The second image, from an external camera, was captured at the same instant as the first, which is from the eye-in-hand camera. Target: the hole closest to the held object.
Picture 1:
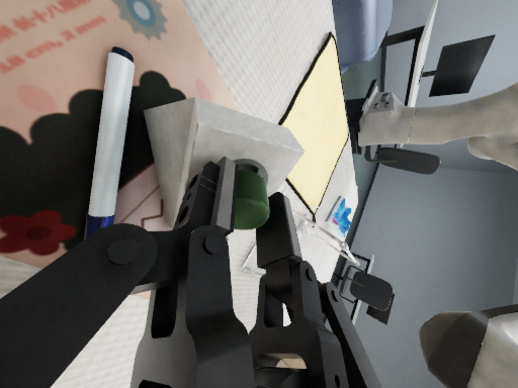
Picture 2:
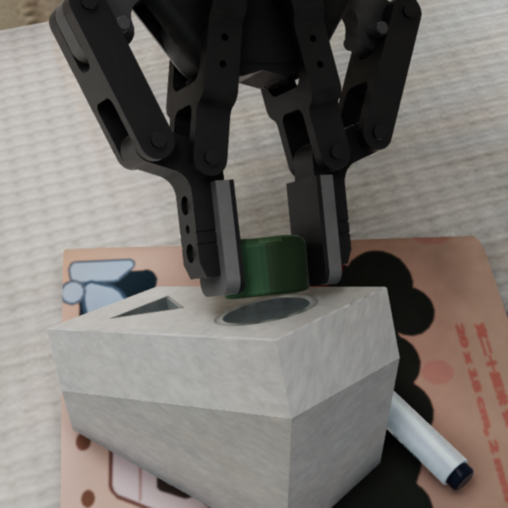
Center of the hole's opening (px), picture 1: [239, 184]
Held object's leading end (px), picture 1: [240, 188]
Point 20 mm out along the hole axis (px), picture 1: [246, 211]
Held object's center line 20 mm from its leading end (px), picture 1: [240, 218]
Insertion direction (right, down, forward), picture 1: [-0.26, -0.75, 0.61]
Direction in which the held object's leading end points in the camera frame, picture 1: [-0.05, -0.76, 0.65]
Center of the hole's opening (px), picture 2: [266, 309]
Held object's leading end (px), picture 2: [268, 295]
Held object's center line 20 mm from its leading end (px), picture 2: [262, 238]
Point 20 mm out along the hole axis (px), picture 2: [255, 254]
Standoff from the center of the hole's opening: 5.1 mm
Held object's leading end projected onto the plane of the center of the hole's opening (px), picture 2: [271, 309]
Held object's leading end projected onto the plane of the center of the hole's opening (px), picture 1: [239, 182]
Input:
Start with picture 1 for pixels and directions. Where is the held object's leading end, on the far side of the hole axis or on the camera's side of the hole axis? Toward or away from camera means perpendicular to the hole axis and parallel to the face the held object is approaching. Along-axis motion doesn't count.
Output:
Camera's side
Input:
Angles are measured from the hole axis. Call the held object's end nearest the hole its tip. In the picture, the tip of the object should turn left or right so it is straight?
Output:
left
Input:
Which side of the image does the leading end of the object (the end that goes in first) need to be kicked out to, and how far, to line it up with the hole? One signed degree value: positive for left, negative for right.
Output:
12°
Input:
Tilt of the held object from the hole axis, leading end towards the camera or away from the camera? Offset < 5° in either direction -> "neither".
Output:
neither
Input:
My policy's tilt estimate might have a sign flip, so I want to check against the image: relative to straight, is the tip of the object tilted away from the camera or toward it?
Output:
The tip is tilted away from the camera.
